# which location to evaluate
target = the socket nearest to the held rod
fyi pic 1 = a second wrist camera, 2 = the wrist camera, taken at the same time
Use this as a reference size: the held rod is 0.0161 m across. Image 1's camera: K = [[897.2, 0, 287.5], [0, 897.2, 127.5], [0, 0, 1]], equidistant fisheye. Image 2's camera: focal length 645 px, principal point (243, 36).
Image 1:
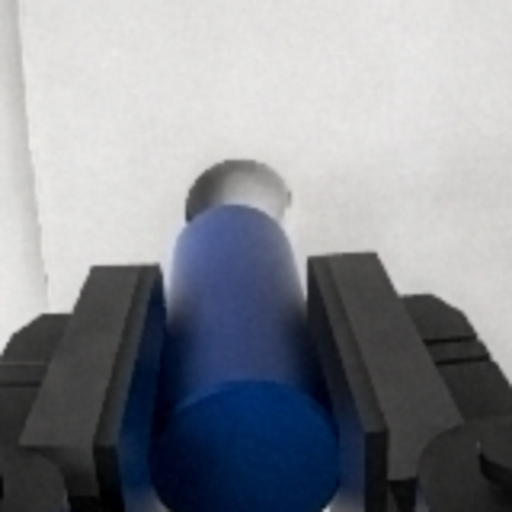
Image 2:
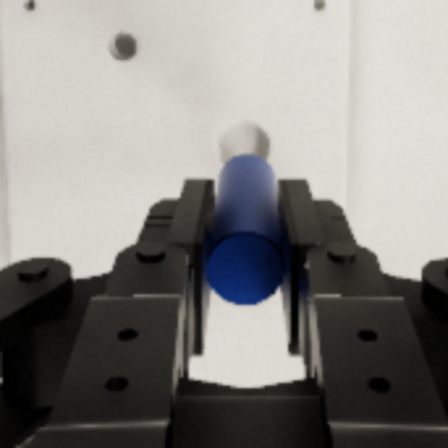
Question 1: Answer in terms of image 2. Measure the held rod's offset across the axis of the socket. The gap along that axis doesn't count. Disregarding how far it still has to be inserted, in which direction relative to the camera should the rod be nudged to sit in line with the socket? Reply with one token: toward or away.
toward
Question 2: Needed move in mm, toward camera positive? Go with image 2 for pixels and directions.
2 mm
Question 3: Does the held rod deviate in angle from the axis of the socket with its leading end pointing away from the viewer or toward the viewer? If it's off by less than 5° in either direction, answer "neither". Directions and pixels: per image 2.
neither
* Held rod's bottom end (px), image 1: (232, 262)
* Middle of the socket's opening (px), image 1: (239, 211)
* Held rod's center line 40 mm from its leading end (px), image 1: (243, 413)
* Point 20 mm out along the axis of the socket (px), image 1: (247, 255)
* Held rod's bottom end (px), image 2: (247, 181)
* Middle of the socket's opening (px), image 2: (242, 146)
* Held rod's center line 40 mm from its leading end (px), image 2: (245, 248)
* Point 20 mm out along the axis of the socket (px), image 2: (240, 167)
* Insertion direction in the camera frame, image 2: [0.04, -0.12, 0.99]
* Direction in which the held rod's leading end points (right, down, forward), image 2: [0.01, -0.14, 0.99]
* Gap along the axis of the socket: 27 mm
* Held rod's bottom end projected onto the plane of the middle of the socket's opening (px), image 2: (249, 152)
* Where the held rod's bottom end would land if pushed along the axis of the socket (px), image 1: (225, 202)
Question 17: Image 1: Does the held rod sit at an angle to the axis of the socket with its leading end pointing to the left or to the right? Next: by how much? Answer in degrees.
Right, 1°
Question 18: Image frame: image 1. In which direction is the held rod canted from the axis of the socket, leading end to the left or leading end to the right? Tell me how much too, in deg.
Right, 1°
